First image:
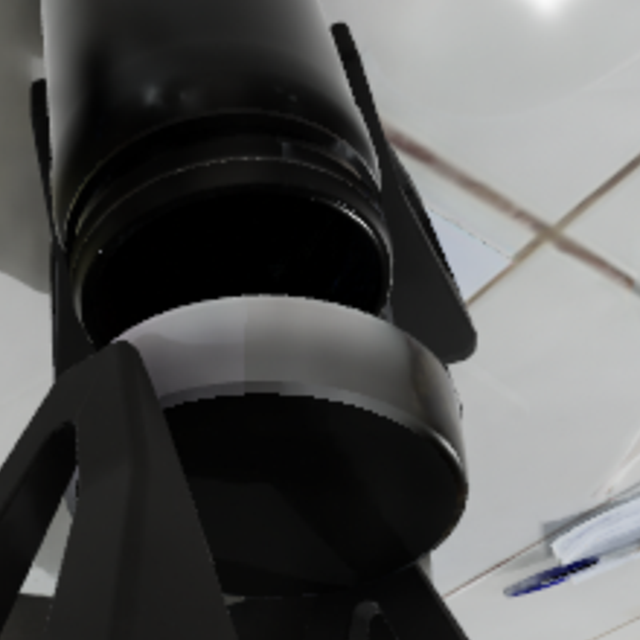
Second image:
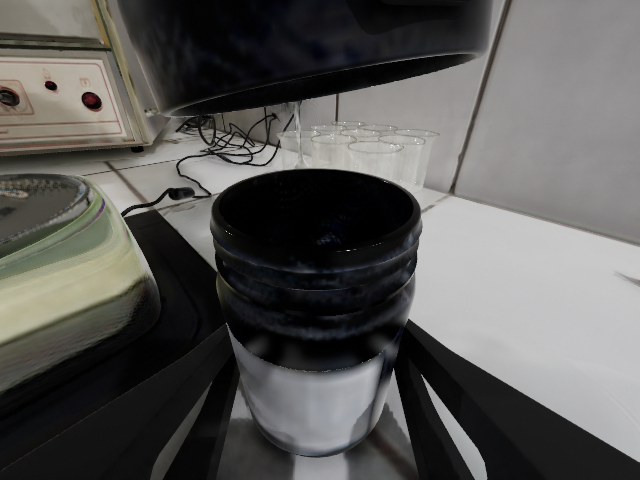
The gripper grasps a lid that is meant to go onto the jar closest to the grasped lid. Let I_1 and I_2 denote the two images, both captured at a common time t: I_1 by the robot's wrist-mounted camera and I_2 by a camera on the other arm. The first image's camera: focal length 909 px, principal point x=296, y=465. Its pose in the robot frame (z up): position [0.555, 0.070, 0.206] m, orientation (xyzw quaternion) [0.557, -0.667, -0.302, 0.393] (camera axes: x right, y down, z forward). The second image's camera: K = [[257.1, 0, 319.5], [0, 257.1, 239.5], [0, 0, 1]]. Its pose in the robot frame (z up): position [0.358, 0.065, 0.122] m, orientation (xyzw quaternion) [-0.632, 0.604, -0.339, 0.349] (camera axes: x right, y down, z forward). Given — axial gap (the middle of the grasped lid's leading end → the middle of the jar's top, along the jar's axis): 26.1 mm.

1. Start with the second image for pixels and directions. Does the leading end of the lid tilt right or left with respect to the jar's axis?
right
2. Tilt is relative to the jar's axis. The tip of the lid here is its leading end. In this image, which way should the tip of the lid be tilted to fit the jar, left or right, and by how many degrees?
Left, 10 degrees
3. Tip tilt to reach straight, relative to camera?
5° away from the camera.
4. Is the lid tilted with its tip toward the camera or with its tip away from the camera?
It's tilted 5° with its tip toward the camera.
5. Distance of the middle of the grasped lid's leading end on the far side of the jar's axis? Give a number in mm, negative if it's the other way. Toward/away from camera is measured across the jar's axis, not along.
-2.6
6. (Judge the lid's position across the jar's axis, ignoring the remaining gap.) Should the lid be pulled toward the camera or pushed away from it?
pushed
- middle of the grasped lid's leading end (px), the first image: x=267, y=429
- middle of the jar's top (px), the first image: x=240, y=306
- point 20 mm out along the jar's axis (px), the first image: x=258, y=393
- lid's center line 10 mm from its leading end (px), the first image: x=267, y=477
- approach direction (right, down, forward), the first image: [-0.19, -0.84, 0.51]
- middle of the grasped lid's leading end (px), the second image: x=317, y=91
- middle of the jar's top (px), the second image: x=316, y=195
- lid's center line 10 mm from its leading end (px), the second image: x=309, y=37
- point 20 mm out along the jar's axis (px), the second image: x=316, y=119
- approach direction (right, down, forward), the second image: [-0.01, 0.85, 0.53]
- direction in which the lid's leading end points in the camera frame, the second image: [0.16, 0.88, 0.45]
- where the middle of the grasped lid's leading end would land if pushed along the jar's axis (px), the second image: x=317, y=199
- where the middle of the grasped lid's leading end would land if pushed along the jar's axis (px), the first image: x=243, y=314
